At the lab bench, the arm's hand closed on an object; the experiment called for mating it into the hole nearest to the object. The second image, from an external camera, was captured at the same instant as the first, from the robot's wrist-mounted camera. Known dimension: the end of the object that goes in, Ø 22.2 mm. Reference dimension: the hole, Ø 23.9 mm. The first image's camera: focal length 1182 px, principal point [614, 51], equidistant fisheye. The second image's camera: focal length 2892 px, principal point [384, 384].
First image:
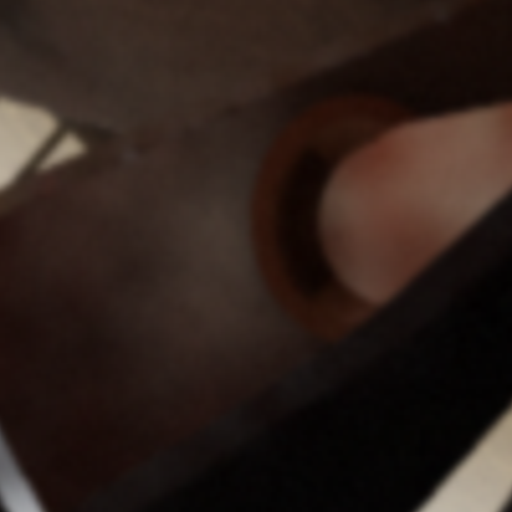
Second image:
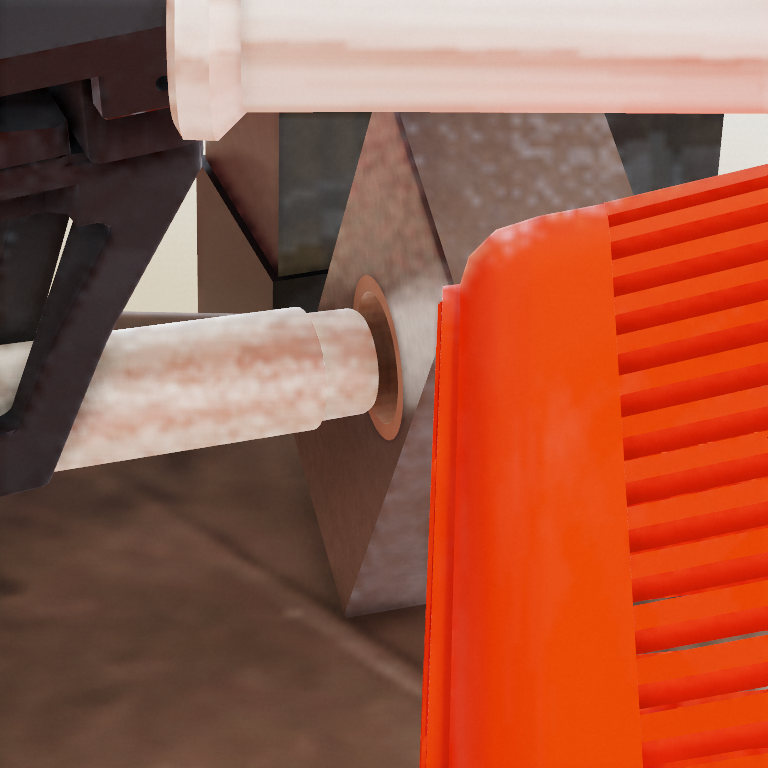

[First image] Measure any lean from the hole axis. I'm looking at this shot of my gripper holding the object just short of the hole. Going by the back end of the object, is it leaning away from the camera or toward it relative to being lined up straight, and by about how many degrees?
Toward the camera, 4°
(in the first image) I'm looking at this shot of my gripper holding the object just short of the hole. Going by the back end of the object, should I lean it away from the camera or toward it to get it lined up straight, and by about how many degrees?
Away from the camera, 4°
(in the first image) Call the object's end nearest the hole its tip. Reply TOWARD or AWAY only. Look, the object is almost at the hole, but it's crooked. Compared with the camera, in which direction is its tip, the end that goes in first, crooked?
AWAY
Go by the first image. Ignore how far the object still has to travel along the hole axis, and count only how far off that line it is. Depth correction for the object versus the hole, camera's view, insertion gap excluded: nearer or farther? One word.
nearer
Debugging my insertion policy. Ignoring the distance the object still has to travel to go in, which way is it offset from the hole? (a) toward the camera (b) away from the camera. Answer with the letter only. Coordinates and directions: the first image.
b
